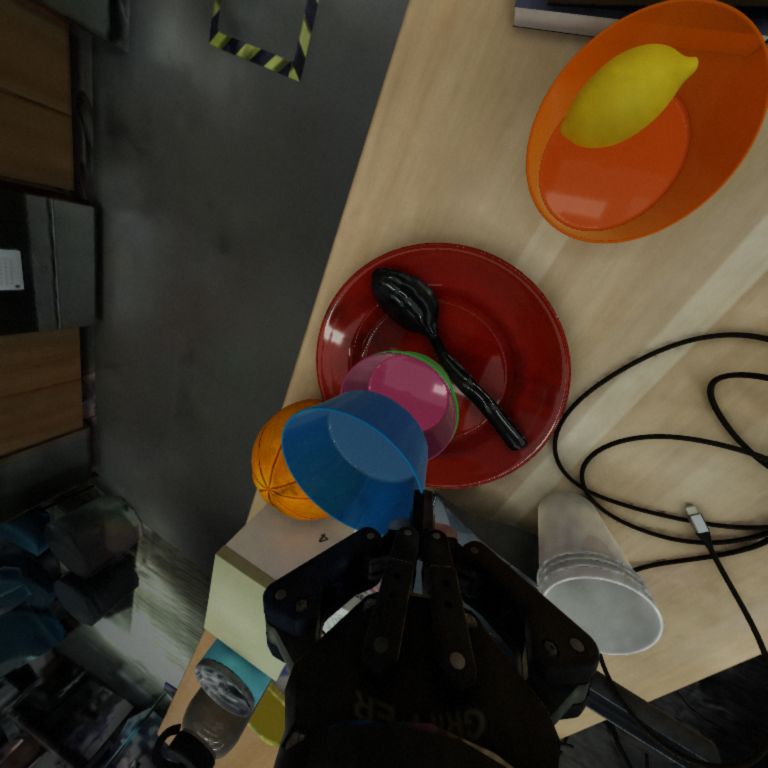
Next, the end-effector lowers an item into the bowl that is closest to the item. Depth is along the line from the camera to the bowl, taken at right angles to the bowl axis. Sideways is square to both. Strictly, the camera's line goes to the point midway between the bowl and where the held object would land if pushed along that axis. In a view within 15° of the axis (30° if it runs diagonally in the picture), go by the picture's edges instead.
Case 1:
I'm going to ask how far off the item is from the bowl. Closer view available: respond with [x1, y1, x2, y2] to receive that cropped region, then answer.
[280, 300, 510, 530]
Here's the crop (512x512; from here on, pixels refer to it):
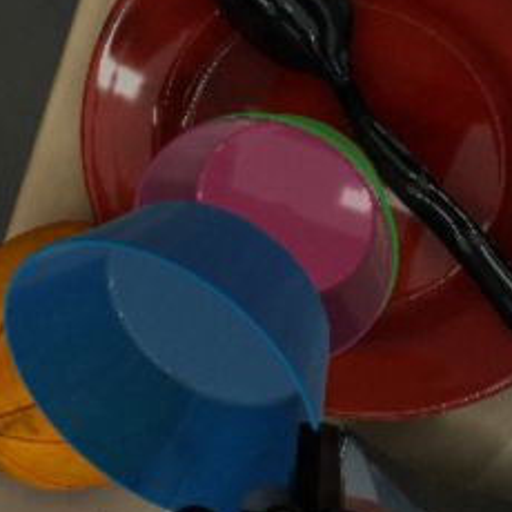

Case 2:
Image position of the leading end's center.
(212, 306)

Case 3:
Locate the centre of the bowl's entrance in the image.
(253, 249)

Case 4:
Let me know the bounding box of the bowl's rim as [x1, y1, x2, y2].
[135, 122, 387, 363]

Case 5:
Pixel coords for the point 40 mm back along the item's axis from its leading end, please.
(159, 377)

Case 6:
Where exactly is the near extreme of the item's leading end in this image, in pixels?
(269, 231)

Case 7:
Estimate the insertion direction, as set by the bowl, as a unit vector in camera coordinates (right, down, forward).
[0.34, -0.32, 0.88]

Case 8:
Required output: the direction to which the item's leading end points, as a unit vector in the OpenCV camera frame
[0.43, -0.46, 0.78]

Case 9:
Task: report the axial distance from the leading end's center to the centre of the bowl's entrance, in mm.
42.0 mm

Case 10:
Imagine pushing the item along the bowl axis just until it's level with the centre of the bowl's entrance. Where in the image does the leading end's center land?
(246, 261)

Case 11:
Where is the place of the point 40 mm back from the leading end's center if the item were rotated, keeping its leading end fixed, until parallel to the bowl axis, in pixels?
(168, 364)

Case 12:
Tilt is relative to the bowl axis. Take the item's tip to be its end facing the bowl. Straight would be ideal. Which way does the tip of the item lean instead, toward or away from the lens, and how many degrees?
Toward the lens, 11°

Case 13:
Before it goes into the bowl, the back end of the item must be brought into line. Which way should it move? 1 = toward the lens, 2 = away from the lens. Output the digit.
1

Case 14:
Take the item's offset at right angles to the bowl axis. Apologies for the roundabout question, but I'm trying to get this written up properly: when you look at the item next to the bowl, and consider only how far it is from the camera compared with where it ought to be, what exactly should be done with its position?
Move it closer to the camera

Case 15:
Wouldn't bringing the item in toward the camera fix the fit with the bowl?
Yes
